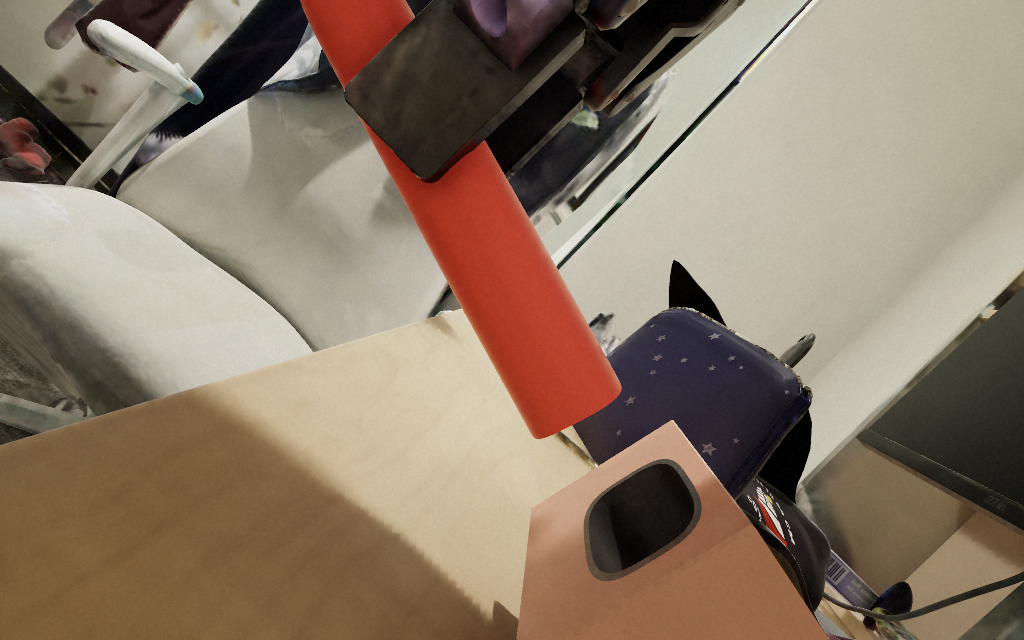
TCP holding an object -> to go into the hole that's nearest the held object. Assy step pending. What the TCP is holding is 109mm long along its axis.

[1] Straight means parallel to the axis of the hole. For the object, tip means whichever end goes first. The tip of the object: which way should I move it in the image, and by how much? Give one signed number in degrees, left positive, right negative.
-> -5°

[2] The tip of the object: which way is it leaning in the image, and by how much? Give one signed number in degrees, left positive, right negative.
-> 5°

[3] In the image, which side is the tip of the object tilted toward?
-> Left

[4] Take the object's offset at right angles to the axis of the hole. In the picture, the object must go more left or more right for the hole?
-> More left

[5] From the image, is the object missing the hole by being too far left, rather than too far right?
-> No

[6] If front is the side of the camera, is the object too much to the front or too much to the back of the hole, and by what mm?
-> Too much to the back, 1.1 mm.

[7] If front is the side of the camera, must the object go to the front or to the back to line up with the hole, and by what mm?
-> To the front, 1.1 mm.
